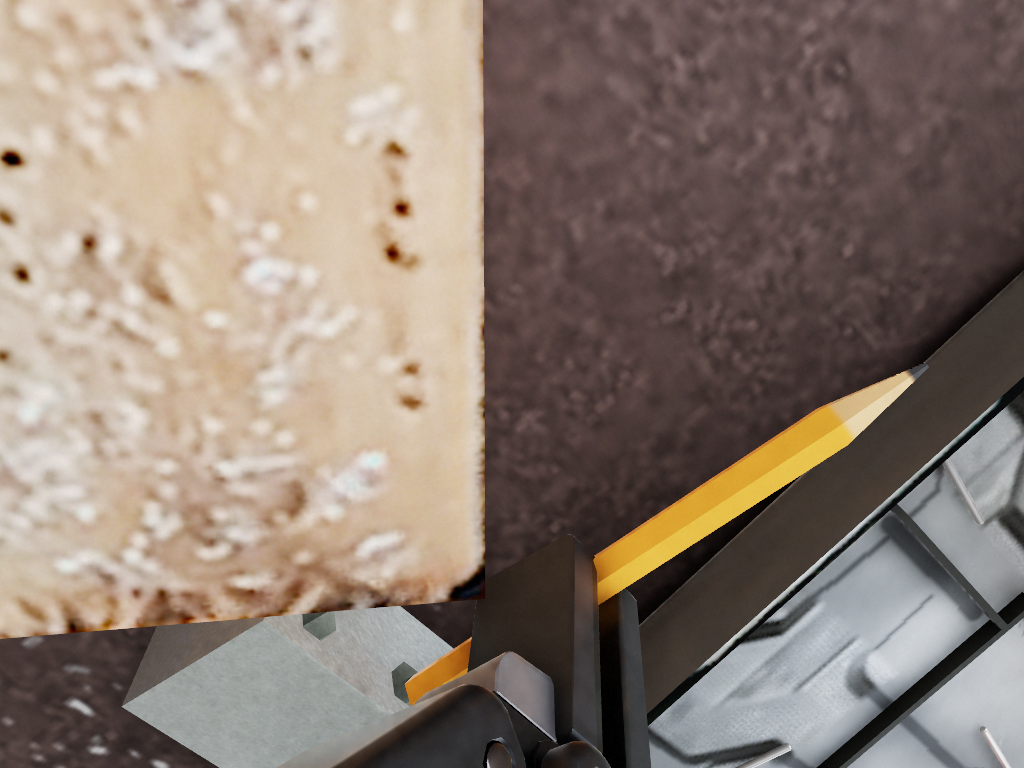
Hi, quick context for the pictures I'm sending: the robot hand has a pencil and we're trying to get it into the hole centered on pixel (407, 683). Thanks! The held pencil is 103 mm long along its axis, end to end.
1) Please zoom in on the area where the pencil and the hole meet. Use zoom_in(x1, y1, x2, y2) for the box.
zoom_in(250, 548, 470, 768)
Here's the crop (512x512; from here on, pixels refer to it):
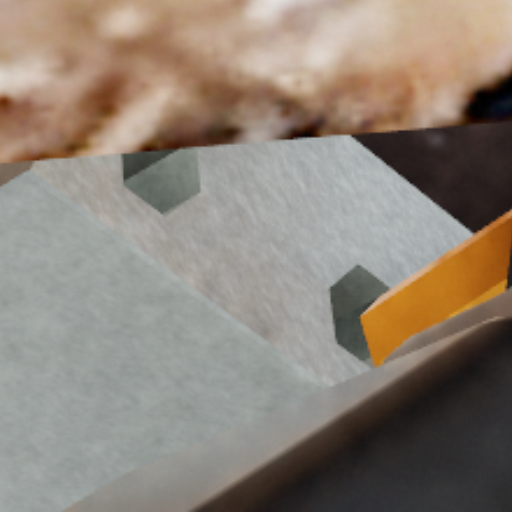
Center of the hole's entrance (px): (365, 316)
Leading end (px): (392, 343)
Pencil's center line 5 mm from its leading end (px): (441, 312)
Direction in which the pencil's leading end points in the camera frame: [-0.78, 0.58, 0.23]
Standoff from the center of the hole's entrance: 12 mm
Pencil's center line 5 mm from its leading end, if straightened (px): (437, 323)
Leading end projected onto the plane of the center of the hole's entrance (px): (295, 389)
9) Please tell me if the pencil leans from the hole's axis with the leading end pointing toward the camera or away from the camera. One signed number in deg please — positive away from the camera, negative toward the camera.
-12
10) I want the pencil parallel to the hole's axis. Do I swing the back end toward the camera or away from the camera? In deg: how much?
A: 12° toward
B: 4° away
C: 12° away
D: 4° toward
A
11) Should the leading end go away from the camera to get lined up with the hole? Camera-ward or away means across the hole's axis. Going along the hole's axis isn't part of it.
Yes
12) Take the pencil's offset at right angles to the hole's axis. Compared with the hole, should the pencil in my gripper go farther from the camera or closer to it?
It should go farther from the camera.
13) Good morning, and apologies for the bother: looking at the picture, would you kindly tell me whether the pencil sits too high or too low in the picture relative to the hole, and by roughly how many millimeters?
Too low, by 3 mm
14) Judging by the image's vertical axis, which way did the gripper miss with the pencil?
Down
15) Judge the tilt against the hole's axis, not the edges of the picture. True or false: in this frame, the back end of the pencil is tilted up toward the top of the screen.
True
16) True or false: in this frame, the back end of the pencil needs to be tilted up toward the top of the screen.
False
